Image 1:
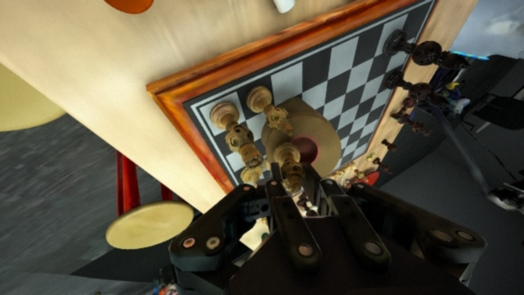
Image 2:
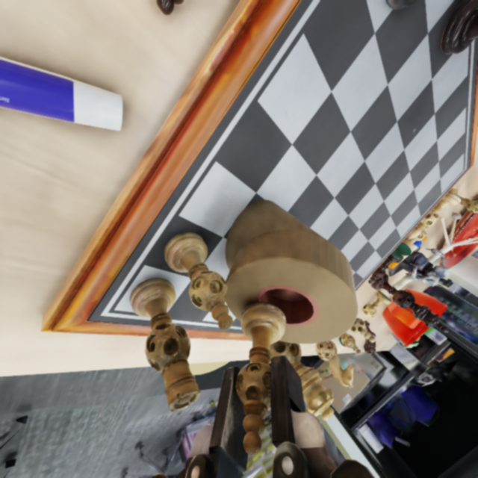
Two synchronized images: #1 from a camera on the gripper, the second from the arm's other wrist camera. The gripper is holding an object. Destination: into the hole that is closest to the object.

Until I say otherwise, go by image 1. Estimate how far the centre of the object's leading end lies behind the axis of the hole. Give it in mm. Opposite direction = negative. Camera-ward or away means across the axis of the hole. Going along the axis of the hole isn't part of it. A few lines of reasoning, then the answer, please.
Image 1: leading end at x=286, y=154, hole at x=302, y=151
Image 2: leading end at x=263, y=317, hole at x=285, y=307
Let g be the gap along the axis, d the offset away from image 1's camera, and s the offset to the right in image 1
s ≈ -16.4 mm
In image 1 it looks 1.4 mm out along the axis: 0.4 g + 0.91 d + 0.09 s = 1.4
In image 2 it looks 8.9 mm out along the axis: 0.8 g + 0.5 d - 0.33 s = 8.9
Solving: g = 3.3 mm, d = 1.7 mm
=> 1.7

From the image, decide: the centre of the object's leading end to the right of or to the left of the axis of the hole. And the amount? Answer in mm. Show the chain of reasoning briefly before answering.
Leading end at x=286, y=154, hole at x=302, y=151
Gap along the axis ≈ 3.2 mm
Pushed straight in, it lands at x=286, y=153
Its miss has a component of 15.3 px to the left
Scale that way ≈ 0.93 px/mm
Offset = 15.3 / 0.93 = 16.5 mm
=> Left, 16.5 mm

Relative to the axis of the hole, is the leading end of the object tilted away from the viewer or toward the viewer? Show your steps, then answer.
If it were straight, the object would be seen about 24° from end-on
It's seen about 22° from end-on
Its rear end leans 24 - 22 = 2° toward the viewer, so its leading end points away from the viewer
=> Away

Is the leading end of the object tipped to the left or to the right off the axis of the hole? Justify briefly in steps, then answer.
Leading end at x=286, y=154
50 mm back along its center line: x=293, y=176
If it were straight, that would be at x=284, y=178
The difference has a component of 9.9 px to the right
At about 1.22 px/mm, that's 9.9 / 1.22 = 8.1 mm
Its rear end leans asin(8.1 / 50) = 9° that way, so its leading end points to the left
=> Left

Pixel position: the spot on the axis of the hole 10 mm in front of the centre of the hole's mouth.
x=302, y=155

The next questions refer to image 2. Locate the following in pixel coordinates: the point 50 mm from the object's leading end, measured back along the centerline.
x=256, y=402

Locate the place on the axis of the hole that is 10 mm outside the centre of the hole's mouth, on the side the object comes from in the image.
x=283, y=321

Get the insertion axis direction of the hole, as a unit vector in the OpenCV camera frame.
[0.26, -0.59, 0.76]

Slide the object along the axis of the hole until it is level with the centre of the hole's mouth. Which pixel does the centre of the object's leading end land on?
x=264, y=313
